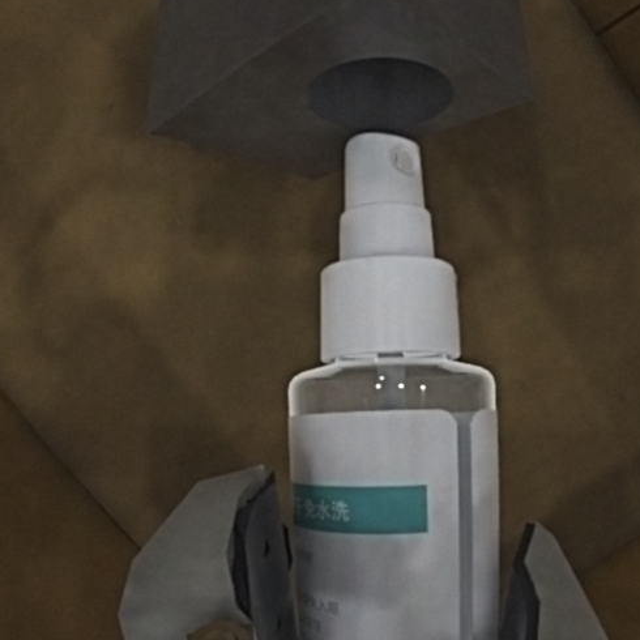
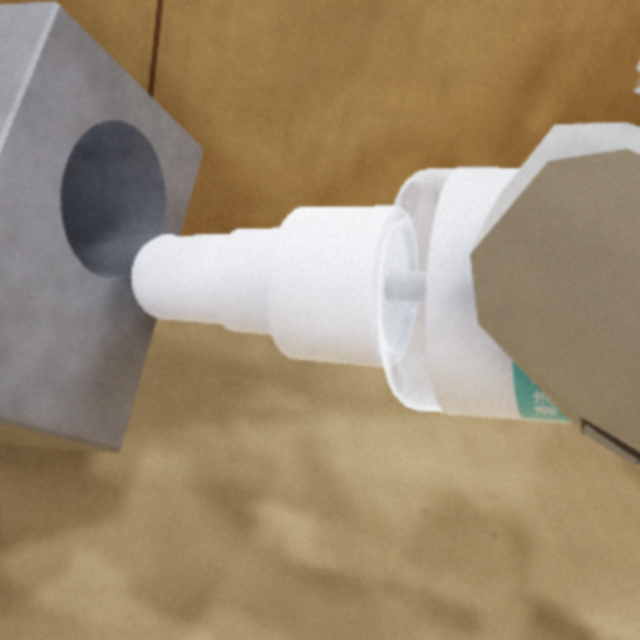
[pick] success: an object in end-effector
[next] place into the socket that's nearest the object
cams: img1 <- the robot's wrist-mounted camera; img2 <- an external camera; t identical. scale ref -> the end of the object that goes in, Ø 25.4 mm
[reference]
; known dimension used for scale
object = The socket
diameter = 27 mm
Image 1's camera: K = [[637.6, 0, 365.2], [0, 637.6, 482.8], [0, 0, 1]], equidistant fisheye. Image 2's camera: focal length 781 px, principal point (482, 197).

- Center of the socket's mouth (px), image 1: (379, 96)
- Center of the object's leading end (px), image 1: (382, 144)
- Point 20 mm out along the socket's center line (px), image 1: (384, 193)
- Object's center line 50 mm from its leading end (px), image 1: (391, 387)
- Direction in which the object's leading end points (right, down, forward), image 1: [-0.03, -1.00, -0.09]
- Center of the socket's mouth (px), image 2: (118, 199)
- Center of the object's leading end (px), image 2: (156, 276)
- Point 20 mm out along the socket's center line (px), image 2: (225, 199)
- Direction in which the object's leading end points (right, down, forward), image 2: [-0.98, -0.02, 0.20]
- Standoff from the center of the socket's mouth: 3.0 mm
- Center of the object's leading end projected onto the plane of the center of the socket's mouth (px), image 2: (140, 275)
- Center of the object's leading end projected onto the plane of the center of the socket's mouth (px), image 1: (381, 132)
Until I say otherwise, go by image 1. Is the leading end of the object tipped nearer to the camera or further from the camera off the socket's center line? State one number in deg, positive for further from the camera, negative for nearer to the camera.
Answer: -1
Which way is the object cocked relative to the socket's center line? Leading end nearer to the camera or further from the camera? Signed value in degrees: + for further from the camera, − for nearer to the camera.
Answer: -1
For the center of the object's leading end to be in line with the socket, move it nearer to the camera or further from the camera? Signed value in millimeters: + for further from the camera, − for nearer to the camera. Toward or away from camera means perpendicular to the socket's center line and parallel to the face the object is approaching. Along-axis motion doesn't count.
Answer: -14.8
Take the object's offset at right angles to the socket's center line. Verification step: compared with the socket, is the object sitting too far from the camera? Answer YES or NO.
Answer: YES
